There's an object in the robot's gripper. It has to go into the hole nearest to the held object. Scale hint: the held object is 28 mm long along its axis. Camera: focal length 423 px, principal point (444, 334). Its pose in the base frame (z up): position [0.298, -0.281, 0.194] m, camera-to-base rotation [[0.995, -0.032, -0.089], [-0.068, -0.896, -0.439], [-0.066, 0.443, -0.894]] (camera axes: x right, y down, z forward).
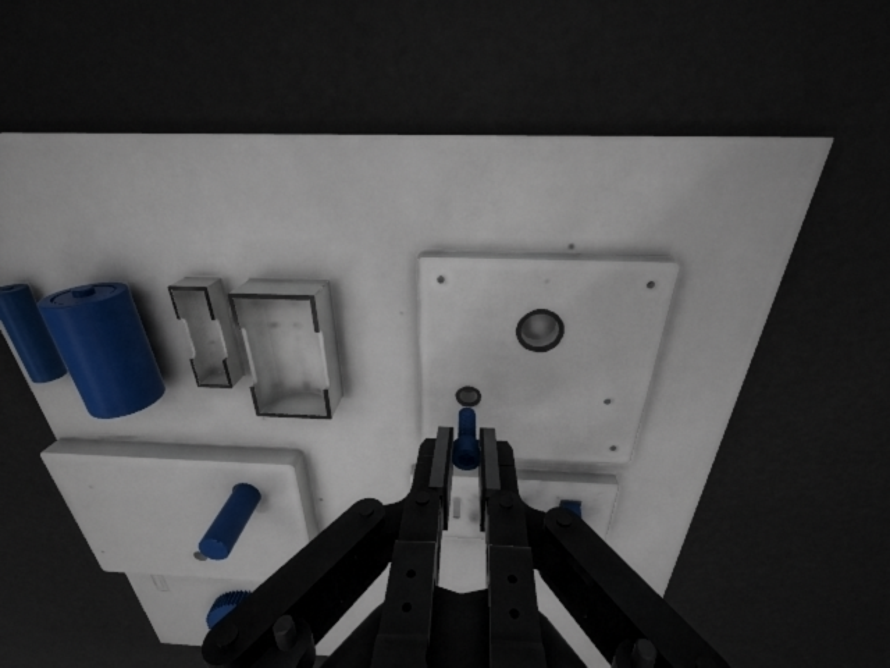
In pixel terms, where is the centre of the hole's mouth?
(468, 396)

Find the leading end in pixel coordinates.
(467, 413)

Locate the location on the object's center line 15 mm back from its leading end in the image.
(466, 436)

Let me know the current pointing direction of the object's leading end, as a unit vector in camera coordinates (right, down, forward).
[0.06, -0.52, 0.85]

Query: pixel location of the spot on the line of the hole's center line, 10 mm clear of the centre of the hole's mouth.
(468, 408)

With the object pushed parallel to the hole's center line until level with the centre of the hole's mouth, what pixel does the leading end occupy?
(467, 396)

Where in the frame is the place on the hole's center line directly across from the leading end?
(467, 413)

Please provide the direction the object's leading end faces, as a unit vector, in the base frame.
[0.00, 0.09, -1.00]

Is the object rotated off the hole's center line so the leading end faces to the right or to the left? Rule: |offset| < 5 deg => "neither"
neither

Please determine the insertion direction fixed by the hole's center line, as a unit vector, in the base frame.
[0.00, 0.00, -1.00]

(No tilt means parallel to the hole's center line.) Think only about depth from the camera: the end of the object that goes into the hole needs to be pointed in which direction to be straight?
Away from the camera

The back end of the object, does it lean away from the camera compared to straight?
Yes

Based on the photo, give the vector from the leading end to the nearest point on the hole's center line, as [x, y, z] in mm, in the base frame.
[0.4, 0.1, 0.0]
